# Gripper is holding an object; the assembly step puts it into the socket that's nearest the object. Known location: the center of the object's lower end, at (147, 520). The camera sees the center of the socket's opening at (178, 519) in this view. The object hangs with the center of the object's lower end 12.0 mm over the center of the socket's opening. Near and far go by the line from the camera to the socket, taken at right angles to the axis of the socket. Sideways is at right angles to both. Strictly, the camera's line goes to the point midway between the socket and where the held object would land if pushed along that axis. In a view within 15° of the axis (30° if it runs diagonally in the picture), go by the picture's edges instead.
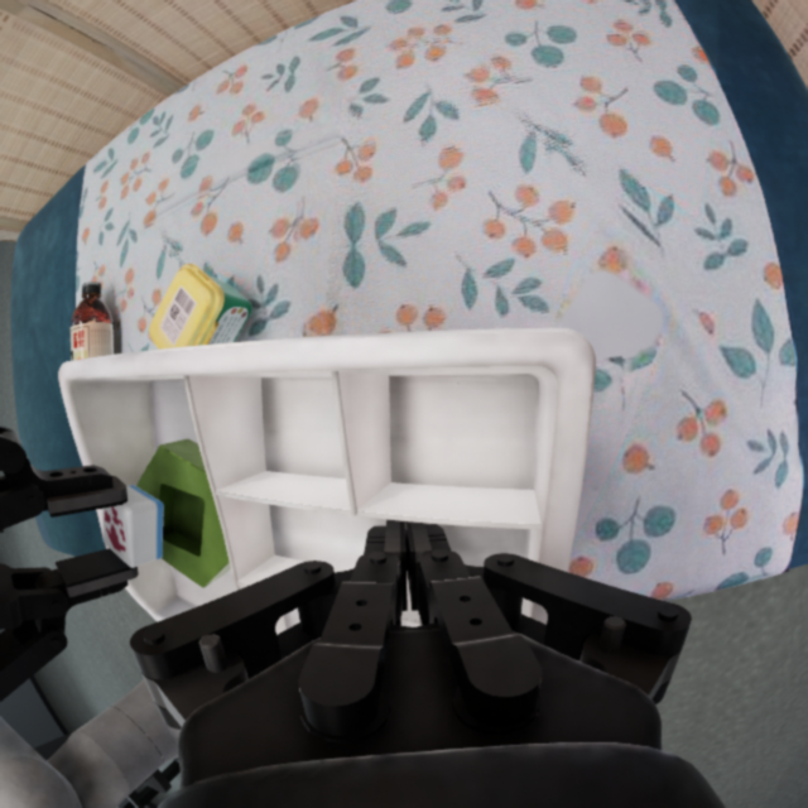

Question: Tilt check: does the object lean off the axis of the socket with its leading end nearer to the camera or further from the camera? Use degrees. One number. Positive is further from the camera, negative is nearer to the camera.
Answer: -7.0
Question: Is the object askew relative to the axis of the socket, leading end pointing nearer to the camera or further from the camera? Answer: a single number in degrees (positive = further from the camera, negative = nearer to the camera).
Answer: -7.0
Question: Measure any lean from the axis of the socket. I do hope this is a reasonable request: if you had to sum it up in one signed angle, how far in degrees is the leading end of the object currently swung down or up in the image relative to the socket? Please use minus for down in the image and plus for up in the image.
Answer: -5.7°
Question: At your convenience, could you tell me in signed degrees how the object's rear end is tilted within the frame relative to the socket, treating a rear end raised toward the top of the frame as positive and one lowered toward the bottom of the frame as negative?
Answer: +5.7°
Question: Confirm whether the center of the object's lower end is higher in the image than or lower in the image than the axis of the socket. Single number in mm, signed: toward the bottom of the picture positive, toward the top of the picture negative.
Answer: -5.3
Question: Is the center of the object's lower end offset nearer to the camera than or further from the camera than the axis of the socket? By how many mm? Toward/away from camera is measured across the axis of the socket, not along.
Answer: Further, 8.5 mm
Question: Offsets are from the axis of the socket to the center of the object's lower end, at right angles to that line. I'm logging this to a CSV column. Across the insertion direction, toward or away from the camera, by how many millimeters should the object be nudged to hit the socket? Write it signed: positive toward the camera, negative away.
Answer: 8.5
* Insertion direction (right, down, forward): [0.28, -0.09, 0.95]
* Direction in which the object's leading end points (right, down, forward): [0.43, -0.04, 0.90]
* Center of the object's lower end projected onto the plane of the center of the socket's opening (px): (165, 513)
